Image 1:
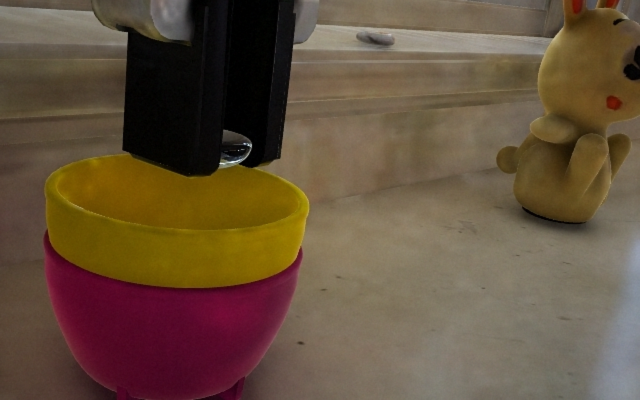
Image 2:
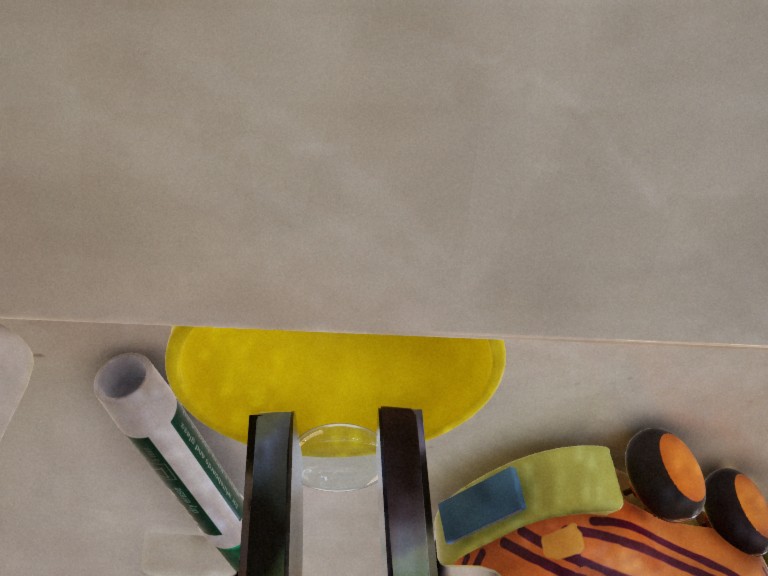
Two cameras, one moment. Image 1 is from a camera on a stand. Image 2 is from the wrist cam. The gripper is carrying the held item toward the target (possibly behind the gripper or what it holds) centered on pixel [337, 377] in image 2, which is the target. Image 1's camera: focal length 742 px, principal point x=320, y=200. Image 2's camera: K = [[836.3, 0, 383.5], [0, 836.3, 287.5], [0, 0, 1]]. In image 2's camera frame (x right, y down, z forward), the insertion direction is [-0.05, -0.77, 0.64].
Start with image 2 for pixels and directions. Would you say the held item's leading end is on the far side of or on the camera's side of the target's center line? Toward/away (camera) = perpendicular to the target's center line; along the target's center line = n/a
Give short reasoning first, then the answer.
Image 2: leading end at x=338, y=436, target at x=337, y=377
Image 1: leading end at x=208, y=165, target at x=182, y=187
Let g be the gap along the axis, d the offset away from image 2's camera, and s the offset to the right in image 2
s ≈ 0.0 mm
In image 2 it looks 10.2 mm out along the axis: 0.83 g + 0.55 d = 10.2
In image 1 it looks 5.3 mm out along the axis: 0.96 g - 0.21 d + 0.21 s = 5.3
Solving: g = 7.2 mm, d = 7.7 mm
=> Far side
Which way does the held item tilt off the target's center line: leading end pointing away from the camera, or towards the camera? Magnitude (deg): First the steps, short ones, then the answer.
If it were straight, the held item would be seen about 60° from end-on
It's seen about 59° from end-on
Its tail end leans 60 - 59 = 1° towards the camera, so its leading end points away from the camera
=> Away, 1°
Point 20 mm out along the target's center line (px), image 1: x=188, y=101
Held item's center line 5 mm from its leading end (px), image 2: x=339, y=461
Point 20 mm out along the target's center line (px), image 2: x=339, y=483
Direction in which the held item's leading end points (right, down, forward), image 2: [-0.05, -0.76, 0.65]
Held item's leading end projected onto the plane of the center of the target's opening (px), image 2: x=338, y=401
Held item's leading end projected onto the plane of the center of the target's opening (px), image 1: x=205, y=196
